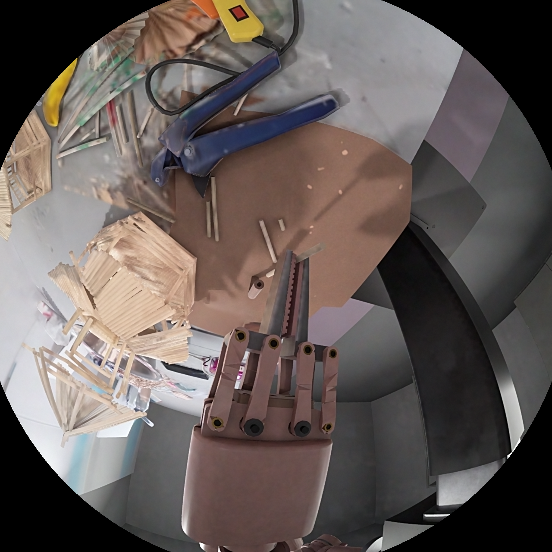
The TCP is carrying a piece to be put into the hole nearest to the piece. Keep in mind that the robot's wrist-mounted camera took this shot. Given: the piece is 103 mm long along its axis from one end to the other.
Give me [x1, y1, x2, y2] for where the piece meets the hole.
[210, 230, 310, 330]
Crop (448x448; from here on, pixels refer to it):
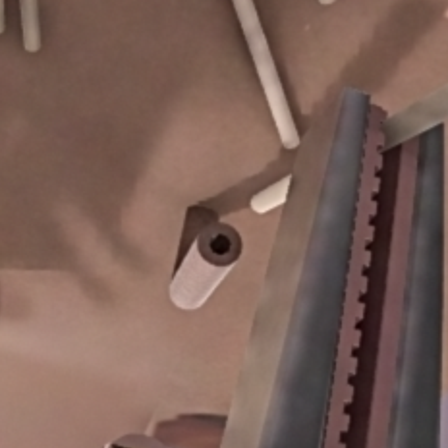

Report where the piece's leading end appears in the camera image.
[260, 203]

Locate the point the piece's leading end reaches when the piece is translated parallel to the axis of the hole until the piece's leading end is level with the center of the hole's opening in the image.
[248, 219]

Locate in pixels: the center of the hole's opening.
[219, 244]

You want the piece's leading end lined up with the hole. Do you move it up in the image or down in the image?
Down

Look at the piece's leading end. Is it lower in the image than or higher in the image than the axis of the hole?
Higher

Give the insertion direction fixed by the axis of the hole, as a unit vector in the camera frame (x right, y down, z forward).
[-0.25, 0.29, 0.92]

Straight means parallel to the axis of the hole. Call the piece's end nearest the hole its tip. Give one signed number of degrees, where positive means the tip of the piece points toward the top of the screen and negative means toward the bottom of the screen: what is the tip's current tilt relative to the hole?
8

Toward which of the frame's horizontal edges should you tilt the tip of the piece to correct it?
Toward the bottom edge

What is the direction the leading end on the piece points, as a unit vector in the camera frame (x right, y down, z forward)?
[-0.33, 0.16, 0.93]

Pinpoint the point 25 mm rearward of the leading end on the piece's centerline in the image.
[296, 183]
